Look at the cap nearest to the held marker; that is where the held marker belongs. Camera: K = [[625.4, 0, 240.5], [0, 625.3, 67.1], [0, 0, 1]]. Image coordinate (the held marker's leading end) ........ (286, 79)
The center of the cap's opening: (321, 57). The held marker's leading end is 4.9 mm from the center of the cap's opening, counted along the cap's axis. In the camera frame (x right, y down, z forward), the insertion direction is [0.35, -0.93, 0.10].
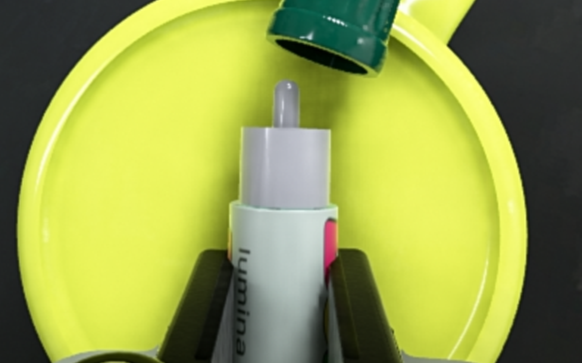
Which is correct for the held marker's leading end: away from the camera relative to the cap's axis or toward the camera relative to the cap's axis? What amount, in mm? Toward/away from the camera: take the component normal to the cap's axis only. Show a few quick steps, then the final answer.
Leading end at (286, 79), cap at (321, 57)
Gap along the axis ≈ 4.9 mm
Pushed straight in, it lands at (297, 49)
Its miss has a component of 0.6 px away from the camera
Scale that way ≈ 1.01 px/mm
Offset = 0.6 / 1.01 = 0.6 mm
So: 0.6 mm away
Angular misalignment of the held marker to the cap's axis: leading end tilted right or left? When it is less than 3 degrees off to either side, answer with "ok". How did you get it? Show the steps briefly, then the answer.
Leading end at (286, 79)
30 mm back along its center line: (283, 281)
If it were straight, that would be at (218, 268)
The difference has a component of 65.6 px right
At about 6.8 px/mm, that's 65.6 / 6.8 = 9.6 mm
Its tail end leans asin(9.6 / 30) = 19° that way, so its leading end points left
So: Left
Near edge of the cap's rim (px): (324, 49)
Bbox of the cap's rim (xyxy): [275, 38, 368, 74]
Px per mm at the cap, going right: 6.6
